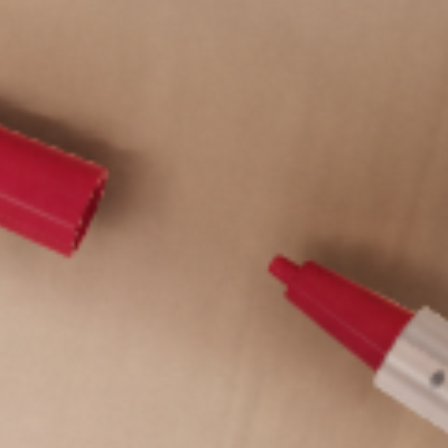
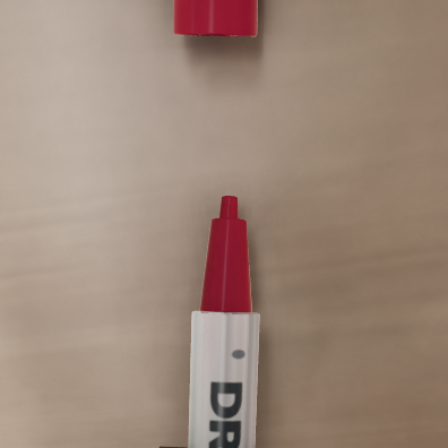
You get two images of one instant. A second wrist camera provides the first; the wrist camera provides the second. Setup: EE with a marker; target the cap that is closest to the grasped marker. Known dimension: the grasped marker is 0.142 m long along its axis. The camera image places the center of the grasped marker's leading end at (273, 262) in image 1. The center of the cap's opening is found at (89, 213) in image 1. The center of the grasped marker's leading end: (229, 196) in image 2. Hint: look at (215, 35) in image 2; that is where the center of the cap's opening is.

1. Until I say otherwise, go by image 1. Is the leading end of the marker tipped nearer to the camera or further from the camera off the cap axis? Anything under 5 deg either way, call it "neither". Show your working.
If it were straight, the marker would be seen about 93° from end-on
It's seen about 75° from end-on
Its rear end leans 93 - 75 = 18° nearer to the camera, so its leading end points further from the camera
Answer: further
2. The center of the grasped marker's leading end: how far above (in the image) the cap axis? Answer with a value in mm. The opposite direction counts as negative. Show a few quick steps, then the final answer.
Leading end at (273, 262), cap at (89, 213)
Gap along the axis ≈ 32.1 mm
Pushed straight in, it lands at (98, 190)
Its miss has a component of 24.6 px toward the top of the picture
Scale that way ≈ 5.89 px/mm
Offset = 24.6 / 5.89 = 4.2 mm
Answer: 4.2
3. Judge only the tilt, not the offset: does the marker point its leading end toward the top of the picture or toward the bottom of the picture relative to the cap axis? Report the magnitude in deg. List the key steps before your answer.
Leading end at (273, 262)
20 mm back along its center line: (371, 327)
If it were straight, that would be at (382, 305)
The difference has a component of 23.7 px toward the bottom of the picture
At about 5.94 px/mm, that's 23.7 / 5.94 = 4.0 mm
Its rear end leans asin(4.0 / 20) = 12° that way, so its leading end points toward the top of the picture
Answer: 12 deg up
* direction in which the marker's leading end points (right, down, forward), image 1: [-0.82, -0.50, 0.28]
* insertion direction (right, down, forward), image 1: [-0.92, -0.38, -0.05]
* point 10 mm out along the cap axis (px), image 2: (214, 90)
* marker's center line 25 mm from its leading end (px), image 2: (225, 309)
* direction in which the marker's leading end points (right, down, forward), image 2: [0.03, -1.00, -0.09]
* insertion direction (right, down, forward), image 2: [0.02, -0.90, -0.44]
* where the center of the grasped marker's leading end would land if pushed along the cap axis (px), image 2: (233, 36)
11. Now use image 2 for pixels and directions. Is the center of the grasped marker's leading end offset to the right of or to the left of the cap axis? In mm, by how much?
3.7 mm right
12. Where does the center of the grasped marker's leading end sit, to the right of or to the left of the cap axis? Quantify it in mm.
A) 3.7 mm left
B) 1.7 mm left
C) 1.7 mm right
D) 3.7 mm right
D
